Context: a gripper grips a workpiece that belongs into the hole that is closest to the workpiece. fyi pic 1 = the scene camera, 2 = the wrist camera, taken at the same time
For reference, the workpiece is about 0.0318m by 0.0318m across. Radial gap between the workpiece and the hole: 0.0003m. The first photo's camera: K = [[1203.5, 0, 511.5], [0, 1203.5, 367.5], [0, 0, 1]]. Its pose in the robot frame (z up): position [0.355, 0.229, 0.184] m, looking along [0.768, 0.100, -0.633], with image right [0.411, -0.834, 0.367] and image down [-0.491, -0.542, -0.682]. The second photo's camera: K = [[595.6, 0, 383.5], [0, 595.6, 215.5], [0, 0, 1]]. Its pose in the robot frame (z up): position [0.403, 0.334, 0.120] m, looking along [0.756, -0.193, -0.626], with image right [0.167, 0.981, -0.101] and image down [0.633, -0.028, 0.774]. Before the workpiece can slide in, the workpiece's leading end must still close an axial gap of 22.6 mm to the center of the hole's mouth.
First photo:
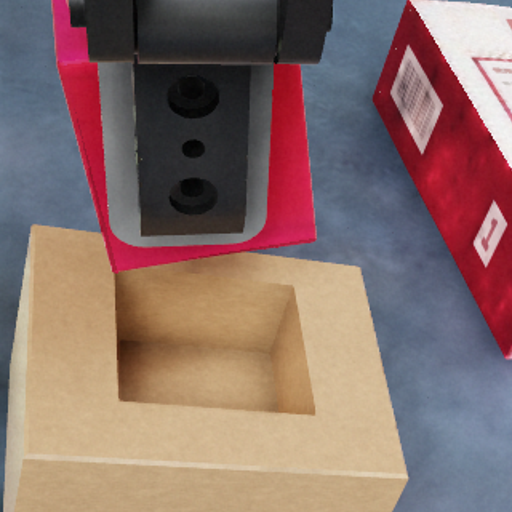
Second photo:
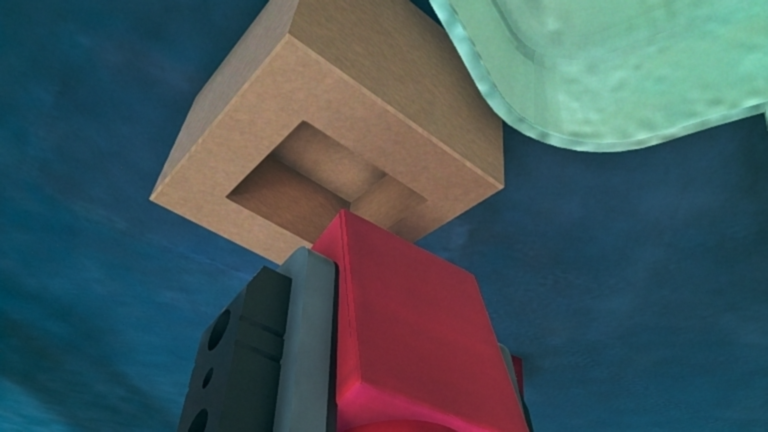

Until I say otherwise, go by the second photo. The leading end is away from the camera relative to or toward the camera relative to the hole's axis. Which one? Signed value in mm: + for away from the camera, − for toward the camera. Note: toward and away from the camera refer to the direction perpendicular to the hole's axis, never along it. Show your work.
The second photo: leading end at (364, 297), hole at (324, 198)
The first photo: leading end at (203, 195), hole at (213, 338)
Let g be the gap along the axis, d the offset away from the second photo's camera, and s the offset to the right in the second photo
s ≈ 11.7 mm
In the second photo it looks 17.3 mm out along the axis: 0.77 g + 0.63 d - 0.04 s = 17.3
In the first photo it looks -8.1 mm across the axis (right is positive): 0.69 d - 0.72 s = -8.1
Solving: g = 22.7 mm, d = 0.5 mm
Answer: 0.5

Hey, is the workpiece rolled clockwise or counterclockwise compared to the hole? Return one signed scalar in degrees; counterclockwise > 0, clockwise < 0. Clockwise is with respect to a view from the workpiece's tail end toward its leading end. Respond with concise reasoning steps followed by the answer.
Across its leading end, its midline runs from (294, 266) to (426, 325)
Matched to the hole, that would run from (296, 263) to (423, 327)
So it's rolled about 3° counterclockwise
Answer: 3

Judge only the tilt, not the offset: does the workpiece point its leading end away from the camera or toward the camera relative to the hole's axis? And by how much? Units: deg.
away, 17°

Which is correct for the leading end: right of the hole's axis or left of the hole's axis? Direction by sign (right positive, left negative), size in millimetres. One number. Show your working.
Leading end at (364, 297), hole at (324, 198)
Gap along the axis ≈ 22.6 mm
Pushed straight in, it lands at (376, 209)
Its miss has a component of 53.2 px right
Scale that way ≈ 4.55 px/mm
Offset = 53.2 / 4.55 = 11.7 mm
Answer: 11.7

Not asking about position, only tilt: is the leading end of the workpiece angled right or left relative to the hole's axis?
left

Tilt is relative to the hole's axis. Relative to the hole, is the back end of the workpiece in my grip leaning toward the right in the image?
Yes

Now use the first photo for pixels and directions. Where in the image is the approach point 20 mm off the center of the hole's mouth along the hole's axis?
(239, 252)

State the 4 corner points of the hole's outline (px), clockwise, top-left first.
(113, 263), (294, 285), (316, 415), (118, 401)

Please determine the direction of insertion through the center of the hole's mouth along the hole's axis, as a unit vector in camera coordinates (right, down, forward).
[-0.37, 0.68, 0.63]

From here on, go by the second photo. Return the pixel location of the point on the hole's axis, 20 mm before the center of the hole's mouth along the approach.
(307, 274)

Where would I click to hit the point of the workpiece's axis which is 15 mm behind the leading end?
(371, 356)

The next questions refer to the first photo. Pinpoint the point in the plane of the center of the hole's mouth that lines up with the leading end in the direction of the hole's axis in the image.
(177, 294)

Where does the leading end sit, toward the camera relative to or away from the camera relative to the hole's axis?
away

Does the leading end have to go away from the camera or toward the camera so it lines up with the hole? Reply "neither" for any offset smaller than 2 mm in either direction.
toward
